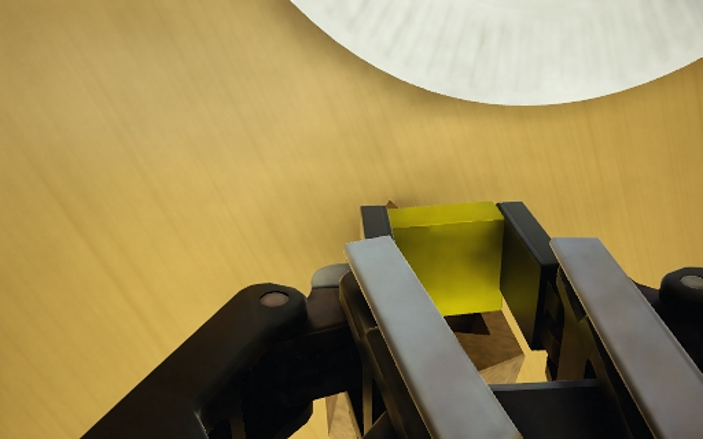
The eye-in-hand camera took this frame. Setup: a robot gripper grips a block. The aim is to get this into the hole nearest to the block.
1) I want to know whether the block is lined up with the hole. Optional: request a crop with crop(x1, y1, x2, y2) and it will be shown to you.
crop(320, 160, 550, 390)
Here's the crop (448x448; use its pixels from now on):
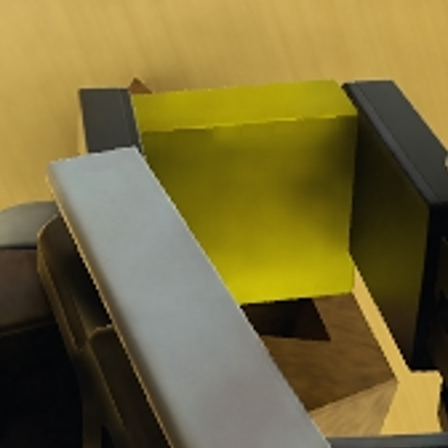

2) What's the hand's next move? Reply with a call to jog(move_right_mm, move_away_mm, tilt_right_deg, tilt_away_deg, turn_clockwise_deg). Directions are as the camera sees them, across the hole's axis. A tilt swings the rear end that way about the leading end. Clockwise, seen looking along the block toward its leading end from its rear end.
jog(-1.3, 7.9, 12, 0, 3)

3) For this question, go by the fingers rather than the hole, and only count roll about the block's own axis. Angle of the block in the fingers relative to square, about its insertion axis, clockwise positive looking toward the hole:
-6°

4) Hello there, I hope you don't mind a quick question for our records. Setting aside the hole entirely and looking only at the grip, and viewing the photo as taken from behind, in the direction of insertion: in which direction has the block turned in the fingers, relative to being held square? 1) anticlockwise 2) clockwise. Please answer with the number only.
1

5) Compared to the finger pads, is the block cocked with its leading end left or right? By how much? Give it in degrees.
0°
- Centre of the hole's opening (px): [213, 303]
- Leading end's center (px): [229, 282]
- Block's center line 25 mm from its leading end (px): [234, 117]
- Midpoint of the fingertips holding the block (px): [229, 150]
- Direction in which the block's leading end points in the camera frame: [0.02, 0.91, 0.40]
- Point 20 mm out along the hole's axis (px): [247, 187]
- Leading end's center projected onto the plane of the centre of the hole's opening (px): [213, 335]
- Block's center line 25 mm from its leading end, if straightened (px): [275, 124]
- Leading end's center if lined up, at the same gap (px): [228, 252]
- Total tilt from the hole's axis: 12°
